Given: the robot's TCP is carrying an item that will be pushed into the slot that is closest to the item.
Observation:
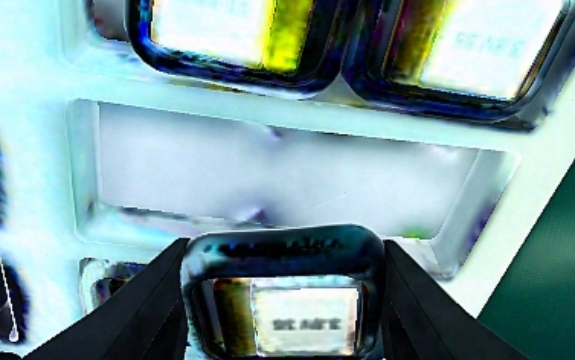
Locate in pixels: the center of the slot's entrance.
(283, 201)

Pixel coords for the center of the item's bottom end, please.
(281, 277)

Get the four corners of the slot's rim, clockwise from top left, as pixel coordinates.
(56, 95), (521, 153), (455, 280), (77, 241)

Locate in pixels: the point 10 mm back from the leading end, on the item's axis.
(280, 309)

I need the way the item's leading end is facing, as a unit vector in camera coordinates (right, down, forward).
[0.02, -0.52, 0.85]

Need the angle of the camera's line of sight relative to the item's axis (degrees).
48

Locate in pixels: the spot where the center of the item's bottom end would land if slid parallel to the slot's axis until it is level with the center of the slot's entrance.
(282, 228)

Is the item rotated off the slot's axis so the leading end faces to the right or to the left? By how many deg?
1 degree right

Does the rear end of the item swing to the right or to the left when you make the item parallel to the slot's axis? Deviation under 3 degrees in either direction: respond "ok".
ok

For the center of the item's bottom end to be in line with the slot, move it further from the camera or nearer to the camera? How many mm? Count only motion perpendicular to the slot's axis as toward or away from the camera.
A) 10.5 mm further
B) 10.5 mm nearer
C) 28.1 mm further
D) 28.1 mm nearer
B

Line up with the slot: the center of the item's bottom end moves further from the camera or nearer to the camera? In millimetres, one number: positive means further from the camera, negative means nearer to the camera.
-10.5

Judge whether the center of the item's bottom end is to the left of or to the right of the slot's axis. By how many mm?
0.2 mm left

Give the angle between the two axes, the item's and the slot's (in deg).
2
